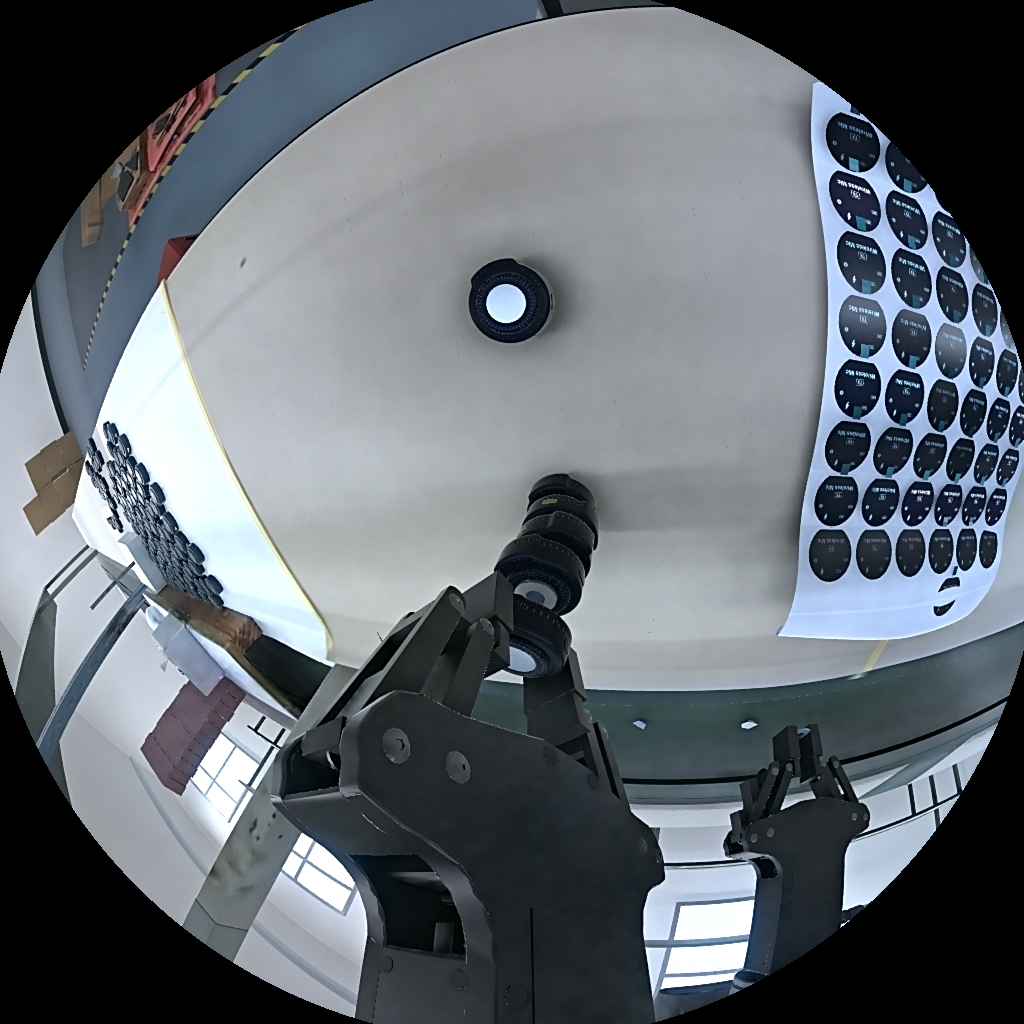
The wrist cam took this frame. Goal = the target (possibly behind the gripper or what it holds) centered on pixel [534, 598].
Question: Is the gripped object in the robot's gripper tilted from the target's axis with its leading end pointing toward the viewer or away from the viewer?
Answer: Toward
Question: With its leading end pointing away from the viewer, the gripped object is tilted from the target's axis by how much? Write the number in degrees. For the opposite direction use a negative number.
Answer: -4
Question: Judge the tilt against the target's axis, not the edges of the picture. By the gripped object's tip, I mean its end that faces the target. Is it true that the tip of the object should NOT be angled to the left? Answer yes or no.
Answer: no
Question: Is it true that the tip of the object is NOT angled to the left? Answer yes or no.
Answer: yes
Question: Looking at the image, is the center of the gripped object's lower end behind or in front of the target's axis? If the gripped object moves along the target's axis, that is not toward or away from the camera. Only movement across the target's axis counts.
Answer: Behind
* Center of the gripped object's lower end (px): (525, 625)
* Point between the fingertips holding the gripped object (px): (518, 634)
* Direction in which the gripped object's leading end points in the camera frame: [0.35, -0.58, 0.74]
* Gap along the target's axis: 11 mm
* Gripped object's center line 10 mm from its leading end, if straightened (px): (516, 651)
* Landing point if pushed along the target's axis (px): (533, 601)
